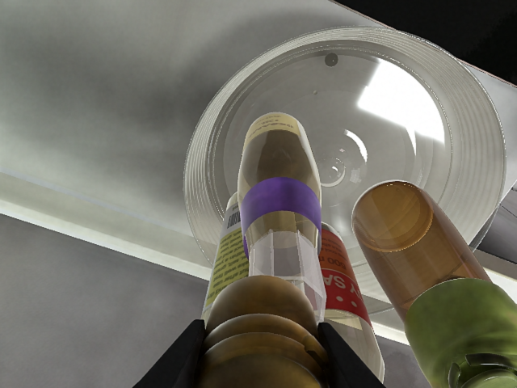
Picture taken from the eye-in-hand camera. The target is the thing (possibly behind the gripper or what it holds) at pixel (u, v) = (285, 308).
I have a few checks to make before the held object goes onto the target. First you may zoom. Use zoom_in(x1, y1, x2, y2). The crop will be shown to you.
zoom_in(150, 148, 390, 388)
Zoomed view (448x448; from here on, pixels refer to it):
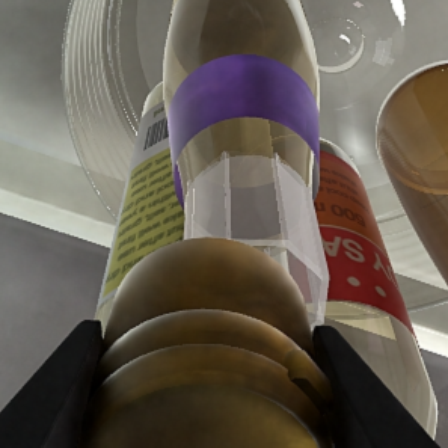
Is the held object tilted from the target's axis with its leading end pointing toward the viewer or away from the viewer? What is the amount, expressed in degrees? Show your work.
Leading end at (208,322)
20 mm back along its center line: (206,408)
If it were straight, that would be at (206,423)
The difference has a component of 13.7 px toward the viewer
At about 4.82 px/mm, that's 13.7 / 4.82 = 2.8 mm
Its back end leans asin(2.8 / 20) = 8° that way, so its leading end points away from the viewer
Answer: away, 8 degrees
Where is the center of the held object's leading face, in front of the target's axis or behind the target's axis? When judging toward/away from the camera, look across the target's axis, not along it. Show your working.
Leading end at (208,322), target at (253,298)
Gap along the axis ≈ 6.7 mm
Pushed straight on, it lands at (209,294)
Its miss has a component of 4.0 px toward the viewer
Scale that way ≈ 4.25 px/mm
Offset = 4.0 / 4.25 = 0.9 mm
Answer: in front
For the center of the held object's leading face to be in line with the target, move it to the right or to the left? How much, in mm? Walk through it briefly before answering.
Leading end at (208,322), target at (253,298)
Gap along the axis ≈ 6.7 mm
Pushed straight on, it lands at (209,294)
Its miss has a component of 43.7 px to the left
Scale that way ≈ 5.5 px/mm
Offset = 43.7 / 5.5 = 7.9 mm
Answer: right, 7.9 mm
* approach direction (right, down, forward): [0.03, -0.42, 0.91]
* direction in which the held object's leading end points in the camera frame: [0.03, -0.29, 0.96]
